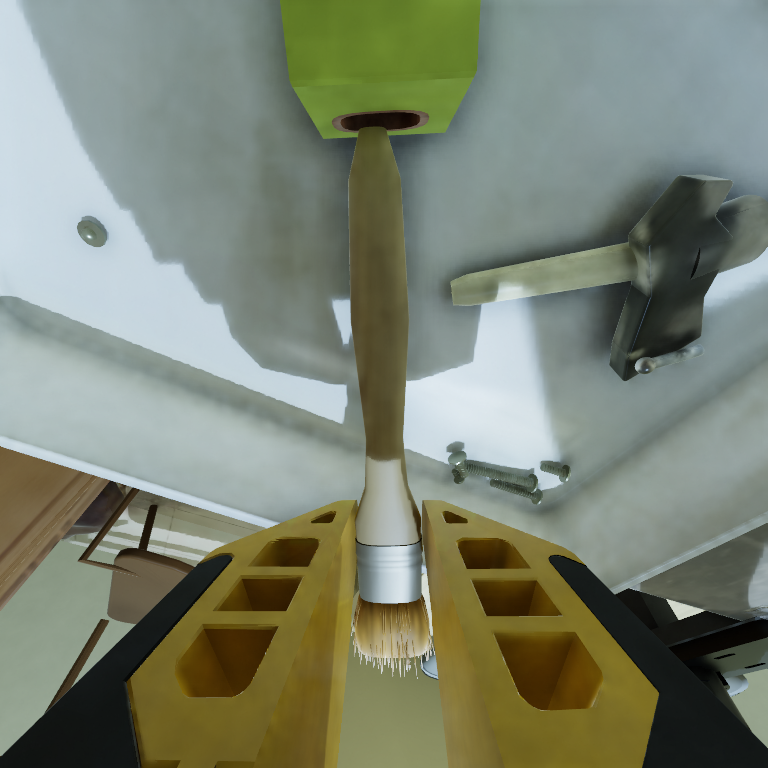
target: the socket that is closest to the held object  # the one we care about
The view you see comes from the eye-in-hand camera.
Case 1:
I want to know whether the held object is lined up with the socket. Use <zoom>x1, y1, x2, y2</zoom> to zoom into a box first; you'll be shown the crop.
<zoom>230, 70, 490, 330</zoom>
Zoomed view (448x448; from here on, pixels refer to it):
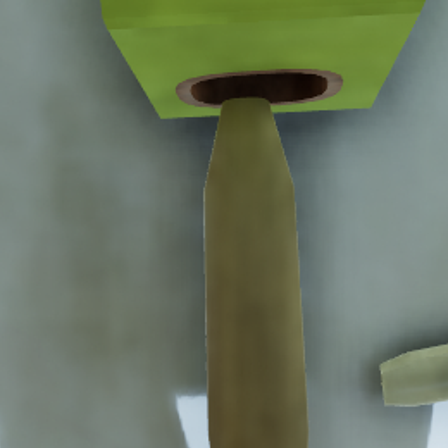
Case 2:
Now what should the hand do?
Swing the held object's rear end 4.4° away from the camera, pivoting on its leading end. Shift the held object 1 mm right and 3 mm away from the camera. Then slide it straight in.
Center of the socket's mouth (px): x=259, y=90
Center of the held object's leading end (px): x=245, y=105
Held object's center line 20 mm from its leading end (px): x=253, y=309
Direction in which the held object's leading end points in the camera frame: [-0.04, -0.95, -0.32]
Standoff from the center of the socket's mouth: 2 mm
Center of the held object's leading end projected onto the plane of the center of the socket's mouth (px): x=244, y=82
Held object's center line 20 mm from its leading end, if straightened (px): x=254, y=309
